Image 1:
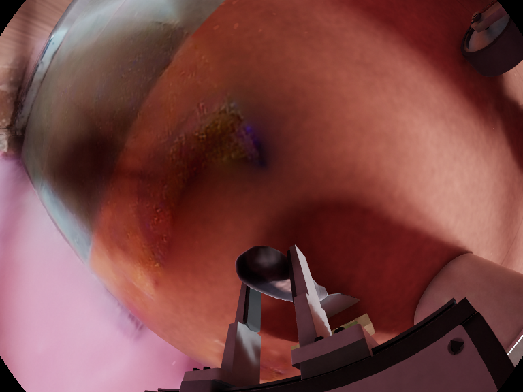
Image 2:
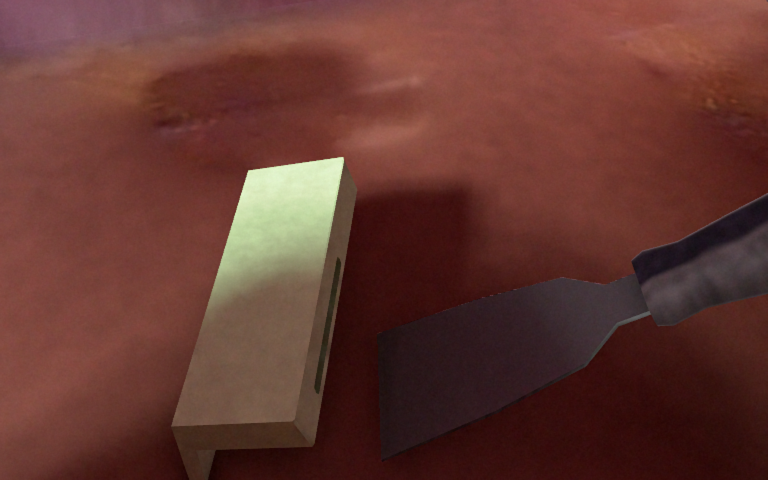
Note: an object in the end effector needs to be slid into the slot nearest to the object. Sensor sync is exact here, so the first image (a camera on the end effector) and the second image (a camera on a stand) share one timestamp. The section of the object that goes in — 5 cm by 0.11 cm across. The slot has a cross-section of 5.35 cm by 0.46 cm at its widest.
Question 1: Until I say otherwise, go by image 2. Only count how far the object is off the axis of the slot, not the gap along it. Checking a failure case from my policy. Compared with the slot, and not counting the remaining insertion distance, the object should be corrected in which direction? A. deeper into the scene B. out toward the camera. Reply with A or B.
B
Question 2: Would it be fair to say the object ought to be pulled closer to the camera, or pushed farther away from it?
pulled
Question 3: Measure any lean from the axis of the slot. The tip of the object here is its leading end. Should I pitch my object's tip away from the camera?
No.
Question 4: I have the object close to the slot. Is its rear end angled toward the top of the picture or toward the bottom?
Top
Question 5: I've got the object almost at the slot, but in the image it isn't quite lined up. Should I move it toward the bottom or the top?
top
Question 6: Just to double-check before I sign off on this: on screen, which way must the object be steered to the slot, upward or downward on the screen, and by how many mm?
Upward, 24.8 mm
